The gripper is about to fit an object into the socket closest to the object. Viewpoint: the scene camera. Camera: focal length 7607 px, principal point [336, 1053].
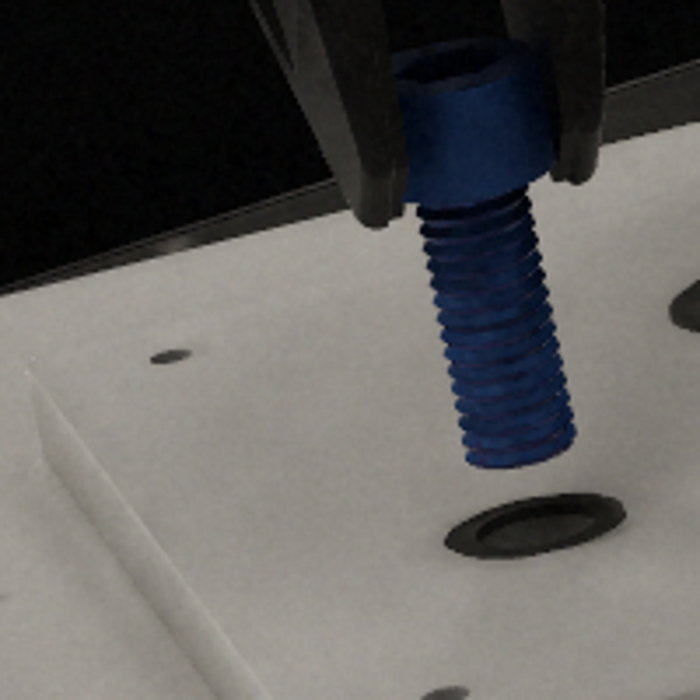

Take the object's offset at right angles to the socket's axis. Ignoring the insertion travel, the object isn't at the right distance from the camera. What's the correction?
Move it farther from the camera.
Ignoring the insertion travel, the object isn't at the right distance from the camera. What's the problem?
It's too close to the camera.
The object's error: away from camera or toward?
Toward the camera.
